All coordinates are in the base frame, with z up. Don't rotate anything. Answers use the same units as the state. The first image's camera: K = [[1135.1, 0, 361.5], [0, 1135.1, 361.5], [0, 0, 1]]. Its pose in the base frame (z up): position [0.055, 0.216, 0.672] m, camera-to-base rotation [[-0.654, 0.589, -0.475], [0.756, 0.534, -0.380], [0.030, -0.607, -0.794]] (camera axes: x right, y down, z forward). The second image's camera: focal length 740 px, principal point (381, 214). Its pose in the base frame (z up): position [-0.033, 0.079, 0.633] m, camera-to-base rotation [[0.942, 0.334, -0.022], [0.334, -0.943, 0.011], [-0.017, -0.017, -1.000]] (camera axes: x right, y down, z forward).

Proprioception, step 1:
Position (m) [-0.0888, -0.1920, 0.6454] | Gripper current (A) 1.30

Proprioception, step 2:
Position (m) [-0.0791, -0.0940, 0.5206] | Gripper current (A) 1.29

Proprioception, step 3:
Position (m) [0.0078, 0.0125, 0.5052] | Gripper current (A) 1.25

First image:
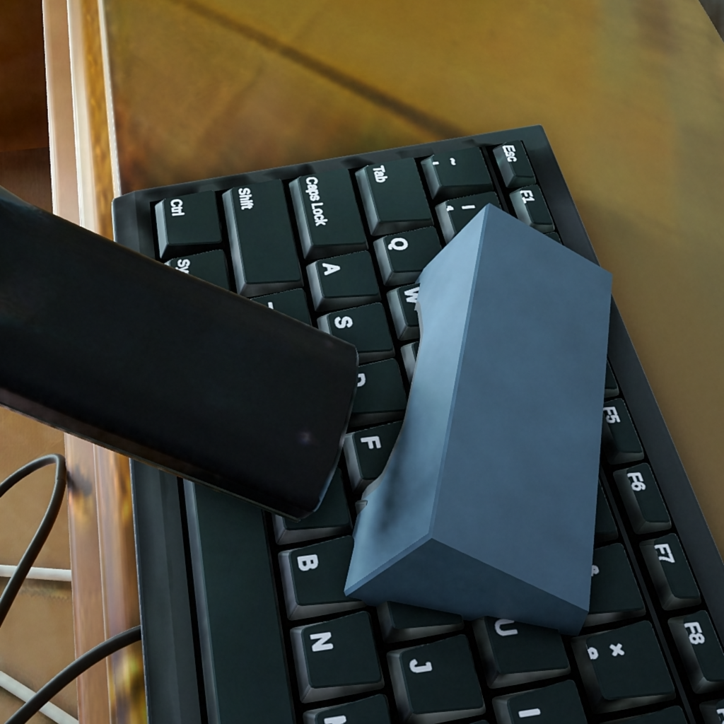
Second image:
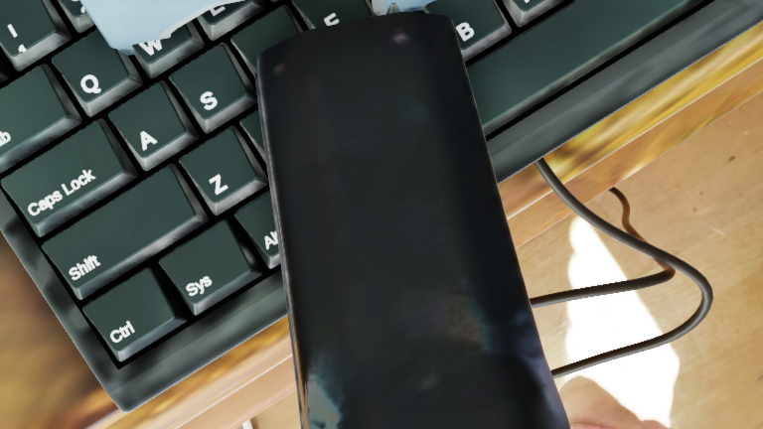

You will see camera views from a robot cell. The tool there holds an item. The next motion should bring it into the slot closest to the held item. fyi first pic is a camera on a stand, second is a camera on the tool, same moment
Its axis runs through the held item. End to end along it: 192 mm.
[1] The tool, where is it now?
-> [0.0078, 0.0125, 0.5052]
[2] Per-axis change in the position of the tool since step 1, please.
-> [0.0966, 0.2045, -0.1402]
